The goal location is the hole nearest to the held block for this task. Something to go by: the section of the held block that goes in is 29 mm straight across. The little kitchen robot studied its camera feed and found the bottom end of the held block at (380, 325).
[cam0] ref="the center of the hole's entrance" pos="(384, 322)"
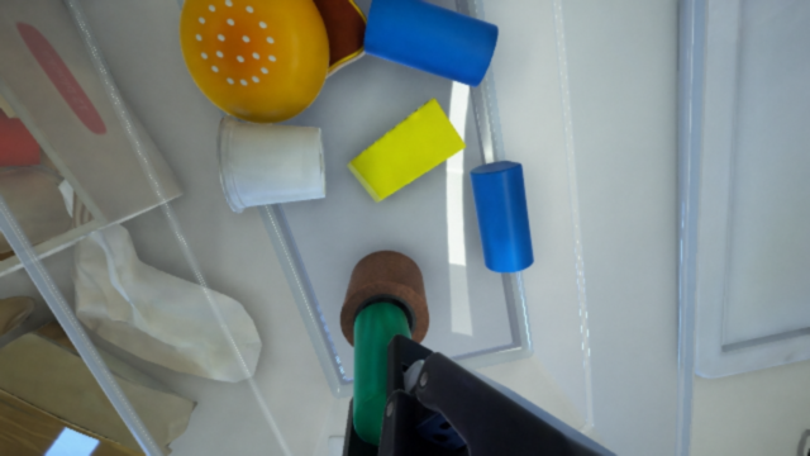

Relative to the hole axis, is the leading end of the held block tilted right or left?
left
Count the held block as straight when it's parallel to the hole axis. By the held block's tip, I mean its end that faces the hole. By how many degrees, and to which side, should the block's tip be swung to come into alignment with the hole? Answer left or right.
6 degrees, right
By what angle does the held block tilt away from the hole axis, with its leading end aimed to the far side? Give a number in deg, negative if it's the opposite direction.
-1
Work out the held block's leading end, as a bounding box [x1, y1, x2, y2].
[354, 301, 407, 347]
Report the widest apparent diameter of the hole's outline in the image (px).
56
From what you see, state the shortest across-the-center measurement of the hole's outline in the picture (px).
48
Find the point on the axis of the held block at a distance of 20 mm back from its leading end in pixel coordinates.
(383, 349)
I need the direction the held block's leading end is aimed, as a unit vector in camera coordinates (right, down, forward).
[-0.12, -0.33, 0.94]
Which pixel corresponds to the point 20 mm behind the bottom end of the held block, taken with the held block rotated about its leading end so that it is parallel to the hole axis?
(379, 349)
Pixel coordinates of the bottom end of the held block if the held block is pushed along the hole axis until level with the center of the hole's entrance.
(381, 321)
